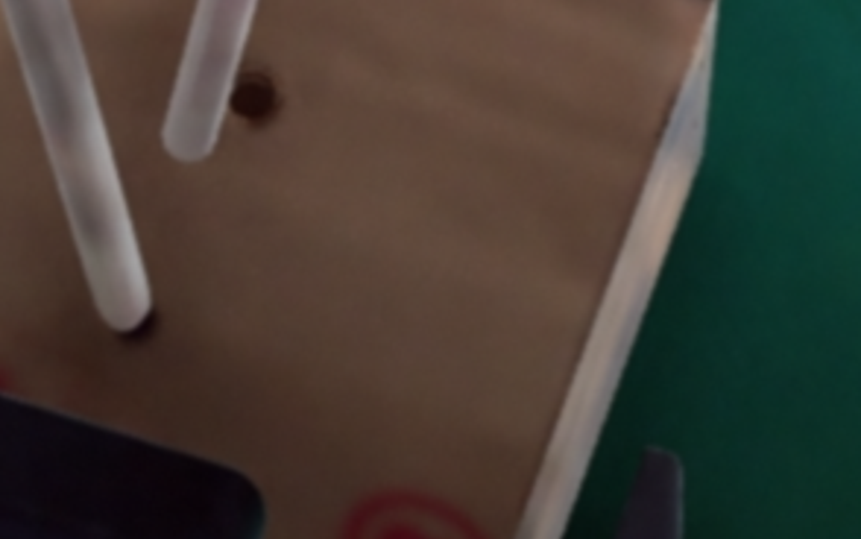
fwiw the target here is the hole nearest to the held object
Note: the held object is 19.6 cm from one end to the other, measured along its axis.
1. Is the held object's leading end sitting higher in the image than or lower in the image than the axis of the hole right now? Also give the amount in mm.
lower, 6.9 mm

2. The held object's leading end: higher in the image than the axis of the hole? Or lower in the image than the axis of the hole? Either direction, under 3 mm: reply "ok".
lower

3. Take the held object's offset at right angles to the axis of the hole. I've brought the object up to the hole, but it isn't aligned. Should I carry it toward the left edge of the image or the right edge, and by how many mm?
The right edge, 5.8 mm

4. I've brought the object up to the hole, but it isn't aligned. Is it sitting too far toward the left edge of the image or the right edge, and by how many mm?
The left edge, 5.8 mm

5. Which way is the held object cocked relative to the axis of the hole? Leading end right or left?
left

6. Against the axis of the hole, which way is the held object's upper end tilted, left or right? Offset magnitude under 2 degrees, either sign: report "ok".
right

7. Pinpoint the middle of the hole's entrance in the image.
x=251, y=95

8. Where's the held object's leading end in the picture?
x=188, y=138

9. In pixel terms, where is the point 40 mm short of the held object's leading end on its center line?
x=225, y=9

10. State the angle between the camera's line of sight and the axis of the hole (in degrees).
15 degrees

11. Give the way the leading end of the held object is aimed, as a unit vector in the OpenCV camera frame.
[-0.03, 0.28, 0.96]

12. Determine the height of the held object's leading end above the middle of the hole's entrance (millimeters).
11.2 mm

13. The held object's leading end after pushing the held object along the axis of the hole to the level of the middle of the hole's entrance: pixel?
x=189, y=170
